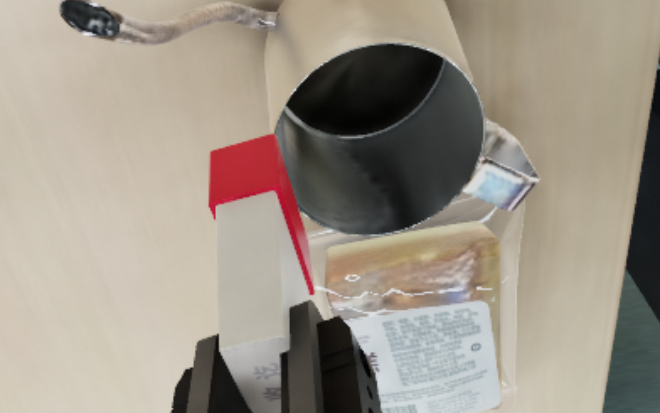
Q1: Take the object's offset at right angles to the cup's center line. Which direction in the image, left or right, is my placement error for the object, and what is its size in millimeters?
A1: Left, 33.6 mm
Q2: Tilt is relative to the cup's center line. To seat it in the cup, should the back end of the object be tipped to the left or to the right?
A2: left
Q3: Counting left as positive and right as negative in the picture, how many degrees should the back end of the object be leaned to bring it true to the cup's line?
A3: 3°
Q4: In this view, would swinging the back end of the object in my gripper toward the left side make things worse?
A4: No
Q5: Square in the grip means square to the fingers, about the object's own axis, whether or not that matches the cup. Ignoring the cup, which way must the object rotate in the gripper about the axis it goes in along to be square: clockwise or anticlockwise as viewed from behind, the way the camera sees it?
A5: anticlockwise
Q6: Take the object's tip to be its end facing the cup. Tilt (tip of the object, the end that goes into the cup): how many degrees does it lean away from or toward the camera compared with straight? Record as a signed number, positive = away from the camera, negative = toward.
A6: -8°
